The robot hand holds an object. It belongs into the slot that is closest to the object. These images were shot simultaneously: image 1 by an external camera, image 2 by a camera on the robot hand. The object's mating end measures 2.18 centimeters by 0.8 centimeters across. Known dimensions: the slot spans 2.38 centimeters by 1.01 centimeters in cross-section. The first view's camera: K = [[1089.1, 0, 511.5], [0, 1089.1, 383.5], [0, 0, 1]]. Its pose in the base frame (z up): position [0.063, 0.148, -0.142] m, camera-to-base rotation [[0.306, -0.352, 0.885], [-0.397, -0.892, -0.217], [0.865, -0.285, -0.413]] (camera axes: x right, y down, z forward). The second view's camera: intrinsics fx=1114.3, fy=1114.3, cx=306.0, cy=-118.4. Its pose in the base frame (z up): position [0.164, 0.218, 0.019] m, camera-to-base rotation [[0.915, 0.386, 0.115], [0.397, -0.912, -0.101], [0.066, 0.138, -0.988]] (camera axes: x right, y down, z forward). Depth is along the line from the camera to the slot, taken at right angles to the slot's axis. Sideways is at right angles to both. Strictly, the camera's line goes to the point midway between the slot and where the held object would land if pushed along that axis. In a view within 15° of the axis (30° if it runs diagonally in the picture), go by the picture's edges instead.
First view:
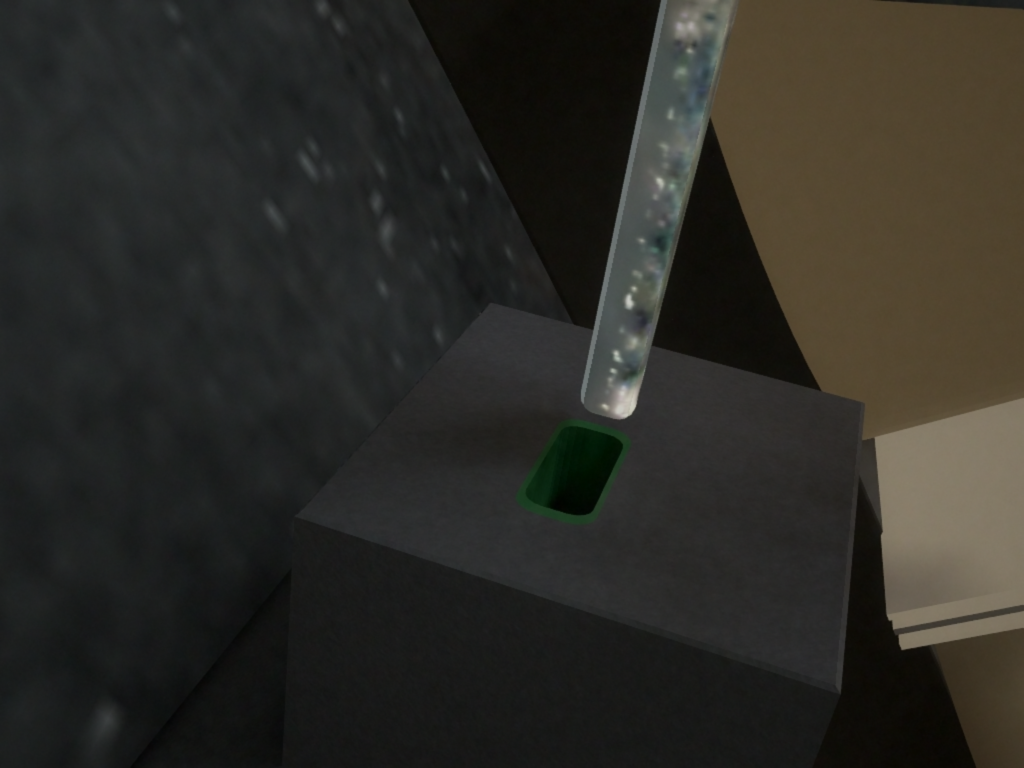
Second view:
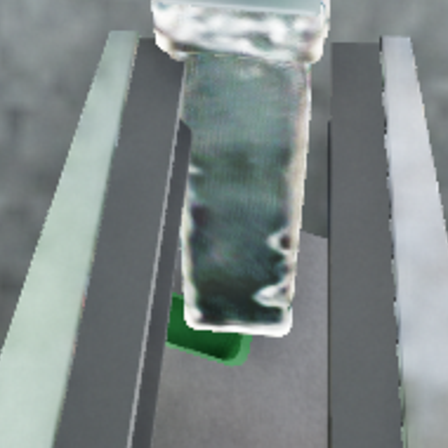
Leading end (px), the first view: (615, 375)
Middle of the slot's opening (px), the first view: (576, 467)
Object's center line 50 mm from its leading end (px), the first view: (687, 66)
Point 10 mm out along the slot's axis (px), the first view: (587, 410)
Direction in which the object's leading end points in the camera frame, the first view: [-0.10, 0.72, 0.69]
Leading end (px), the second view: (239, 318)
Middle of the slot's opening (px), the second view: (188, 324)
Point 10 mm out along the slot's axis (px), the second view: (199, 303)
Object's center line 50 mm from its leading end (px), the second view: (239, 185)
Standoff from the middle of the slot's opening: 12.2 mm
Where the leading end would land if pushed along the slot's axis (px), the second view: (224, 344)
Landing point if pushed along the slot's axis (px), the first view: (601, 443)

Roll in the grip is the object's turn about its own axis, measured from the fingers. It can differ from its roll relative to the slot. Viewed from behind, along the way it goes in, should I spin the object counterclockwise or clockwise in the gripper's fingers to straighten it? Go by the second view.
counterclockwise

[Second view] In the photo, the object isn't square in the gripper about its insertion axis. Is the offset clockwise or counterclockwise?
Clockwise

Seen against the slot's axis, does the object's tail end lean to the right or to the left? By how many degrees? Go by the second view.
Left, 13°

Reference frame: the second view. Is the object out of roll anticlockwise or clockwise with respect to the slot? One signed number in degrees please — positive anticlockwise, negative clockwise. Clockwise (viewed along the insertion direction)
6

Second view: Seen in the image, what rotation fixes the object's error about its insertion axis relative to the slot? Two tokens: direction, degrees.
clockwise 6

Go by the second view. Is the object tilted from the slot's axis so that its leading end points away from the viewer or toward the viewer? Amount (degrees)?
Away, 6°

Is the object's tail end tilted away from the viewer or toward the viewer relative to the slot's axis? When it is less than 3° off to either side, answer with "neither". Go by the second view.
Toward

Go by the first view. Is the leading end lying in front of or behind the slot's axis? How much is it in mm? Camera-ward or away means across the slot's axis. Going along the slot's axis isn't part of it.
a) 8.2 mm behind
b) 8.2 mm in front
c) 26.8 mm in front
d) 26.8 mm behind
a

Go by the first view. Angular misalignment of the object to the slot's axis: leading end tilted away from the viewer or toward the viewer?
Away

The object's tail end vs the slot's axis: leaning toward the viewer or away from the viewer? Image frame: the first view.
Toward
